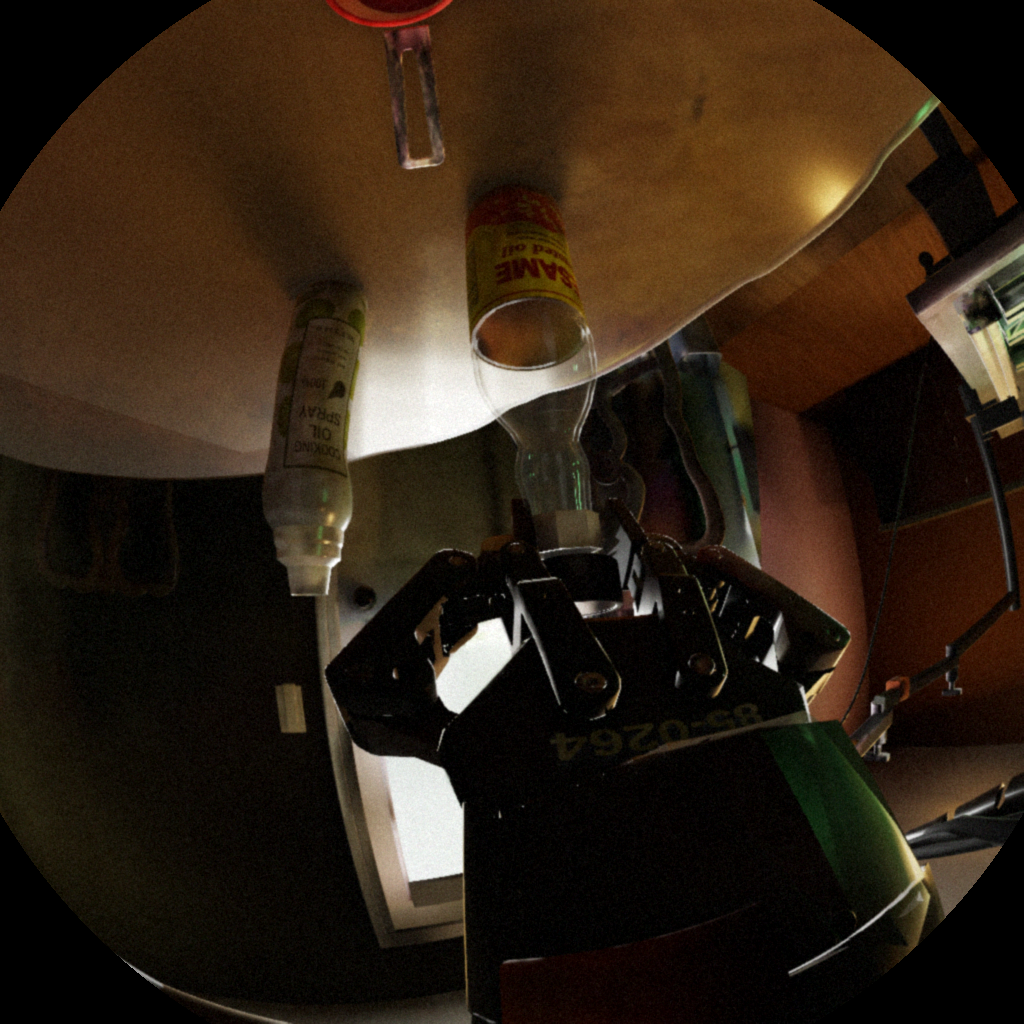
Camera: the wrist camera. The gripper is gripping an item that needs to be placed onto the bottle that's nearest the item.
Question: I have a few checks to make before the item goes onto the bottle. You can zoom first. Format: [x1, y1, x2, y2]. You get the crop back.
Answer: [500, 500, 680, 680]
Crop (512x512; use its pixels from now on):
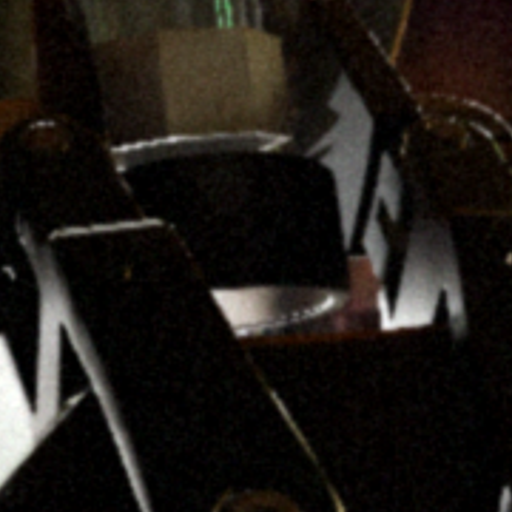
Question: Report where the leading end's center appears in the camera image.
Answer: (205, 189)
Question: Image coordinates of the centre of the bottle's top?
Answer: (181, 152)
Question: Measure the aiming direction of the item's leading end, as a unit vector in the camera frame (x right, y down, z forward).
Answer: [-0.04, -0.91, 0.41]
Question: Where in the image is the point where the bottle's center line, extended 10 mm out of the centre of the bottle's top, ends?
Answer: (190, 225)
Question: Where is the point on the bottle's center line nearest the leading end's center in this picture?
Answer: (186, 192)
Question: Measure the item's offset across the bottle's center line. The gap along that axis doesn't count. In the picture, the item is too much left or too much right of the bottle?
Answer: Too much right
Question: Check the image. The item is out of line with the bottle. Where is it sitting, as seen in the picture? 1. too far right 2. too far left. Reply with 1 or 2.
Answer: 1
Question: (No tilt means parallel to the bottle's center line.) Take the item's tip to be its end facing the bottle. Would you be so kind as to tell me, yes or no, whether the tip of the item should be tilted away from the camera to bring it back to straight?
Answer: No
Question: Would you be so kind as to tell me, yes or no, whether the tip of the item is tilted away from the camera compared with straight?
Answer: Yes
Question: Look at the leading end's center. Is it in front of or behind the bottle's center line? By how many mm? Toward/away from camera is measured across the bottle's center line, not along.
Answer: Hard to tell from this view: probably between 12.0 mm in front and 2.0 mm behind. I'd look again from closer, or from another side.
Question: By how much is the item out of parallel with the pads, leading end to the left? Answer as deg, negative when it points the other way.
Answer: 1
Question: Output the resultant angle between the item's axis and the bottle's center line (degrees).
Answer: 11°
